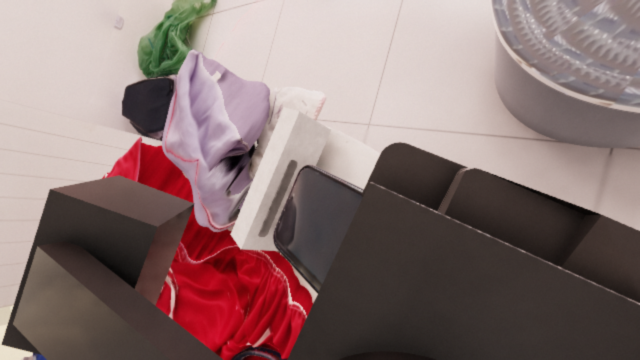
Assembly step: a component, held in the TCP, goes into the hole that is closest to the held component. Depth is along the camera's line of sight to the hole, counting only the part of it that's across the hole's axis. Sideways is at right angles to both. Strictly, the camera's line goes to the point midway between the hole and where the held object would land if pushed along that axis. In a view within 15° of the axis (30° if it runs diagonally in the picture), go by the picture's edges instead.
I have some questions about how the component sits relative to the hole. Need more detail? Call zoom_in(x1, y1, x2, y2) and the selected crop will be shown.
zoom_in(240, 110, 410, 280)
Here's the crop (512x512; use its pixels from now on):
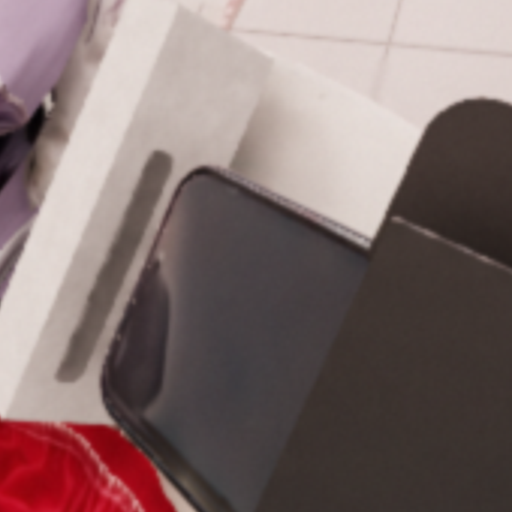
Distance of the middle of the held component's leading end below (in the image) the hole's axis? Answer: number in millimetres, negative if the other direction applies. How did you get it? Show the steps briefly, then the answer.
Leading end at (145, 276), hole at (114, 269)
Gap along the axis ≈ 17.3 mm
Pushed straight in, it lands at (118, 255)
Its miss has a component of 13.3 px toward the top of the picture
Scale that way ≈ 3.08 px/mm
Offset = 13.3 / 3.08 = 4.3 mm
Final answer: -4.3
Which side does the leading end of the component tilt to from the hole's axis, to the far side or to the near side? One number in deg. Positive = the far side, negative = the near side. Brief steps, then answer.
Leading end at (145, 276)
50 mm back along its center line: (244, 352)
If it were straight, that would be at (242, 353)
The difference has a component of 1.0 px to the far side
At about 2.46 px/mm, that's 1.0 / 2.46 = 0.4 mm
Its rear end leans asin(0.4 / 50) = 0° that way
Final answer: 0
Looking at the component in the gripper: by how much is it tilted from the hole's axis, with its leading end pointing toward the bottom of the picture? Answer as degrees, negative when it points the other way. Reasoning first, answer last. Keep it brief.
Leading end at (145, 276)
50 mm back along its center line: (244, 352)
If it were straight, that would be at (242, 353)
The difference has a component of 2.0 px toward the top of the picture
At about 3.85 px/mm, that's 2.0 / 3.85 = 0.5 mm
Its rear end leans asin(0.5 / 50) = 1° that way, so its leading end points toward the bottom of the picture
Final answer: 1
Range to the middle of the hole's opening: 24.6 cm
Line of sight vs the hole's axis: 38°
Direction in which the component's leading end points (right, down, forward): [-0.61, -0.33, 0.71]
